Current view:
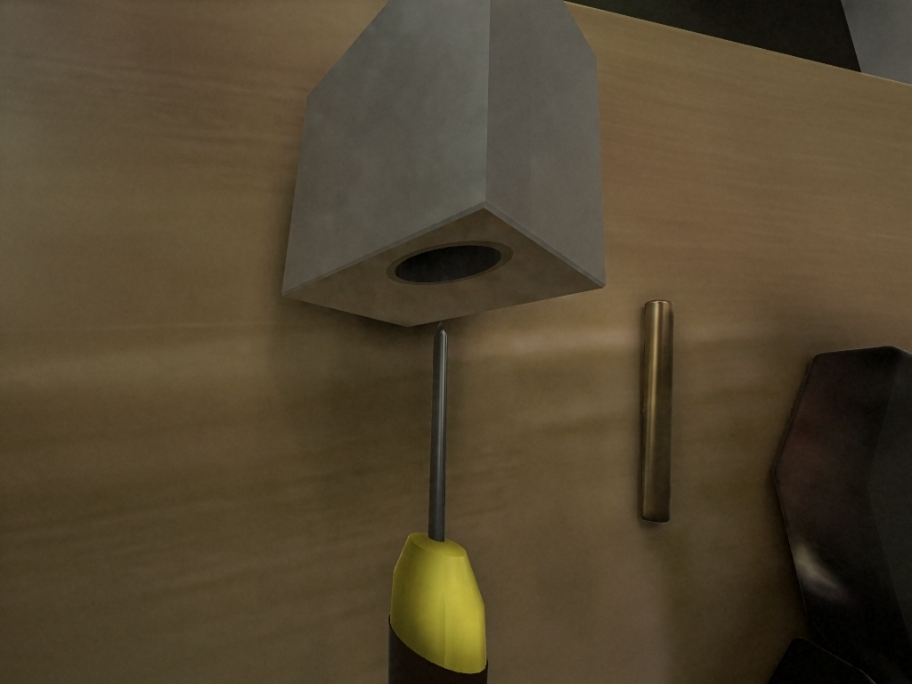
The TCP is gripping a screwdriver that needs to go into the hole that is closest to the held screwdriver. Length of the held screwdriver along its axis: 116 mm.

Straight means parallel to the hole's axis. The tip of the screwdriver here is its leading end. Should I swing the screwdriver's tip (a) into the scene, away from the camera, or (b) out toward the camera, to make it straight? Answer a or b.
b
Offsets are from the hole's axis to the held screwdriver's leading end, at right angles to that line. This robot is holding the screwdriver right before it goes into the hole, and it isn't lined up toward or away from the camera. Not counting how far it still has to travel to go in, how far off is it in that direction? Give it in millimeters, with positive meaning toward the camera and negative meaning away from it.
+2 mm
